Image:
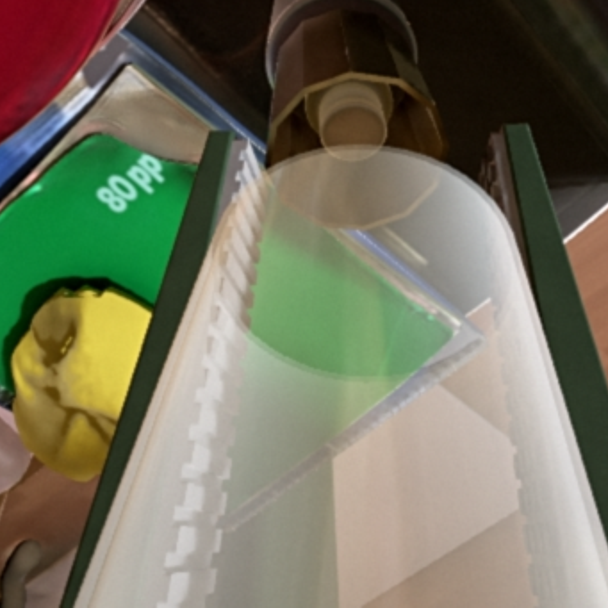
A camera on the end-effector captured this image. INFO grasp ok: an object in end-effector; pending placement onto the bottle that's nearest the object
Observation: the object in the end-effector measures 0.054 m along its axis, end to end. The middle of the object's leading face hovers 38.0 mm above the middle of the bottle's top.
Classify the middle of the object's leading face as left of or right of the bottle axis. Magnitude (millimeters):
left, 2.1 mm
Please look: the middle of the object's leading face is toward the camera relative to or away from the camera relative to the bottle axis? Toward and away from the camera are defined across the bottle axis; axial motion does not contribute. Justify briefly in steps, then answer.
Leading end at (363, 274), bottle at (357, 157)
Gap along the axis ≈ 38.0 mm
Pushed straight on, it lands at (345, 143)
Its miss has a component of 15.8 px toward the camera
Scale that way ≈ 3.9 px/mm
Offset = 15.8 / 3.9 = 4.1 mm
Answer: toward
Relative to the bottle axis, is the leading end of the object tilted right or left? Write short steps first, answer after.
Leading end at (363, 274)
30 mm back along its center line: (355, 496)
If it were straight, that would be at (393, 492)
The difference has a component of 37.7 px left
At about 9.66 px/mm, that's 37.7 / 9.66 = 3.9 mm
Its back end leans asin(3.9 / 30) = 7° that way, so its leading end points right
Answer: right
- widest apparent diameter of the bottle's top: 183 px
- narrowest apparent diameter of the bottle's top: 156 px
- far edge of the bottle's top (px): (368, 230)
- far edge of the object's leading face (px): (380, 380)
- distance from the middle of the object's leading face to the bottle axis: 4.6 mm
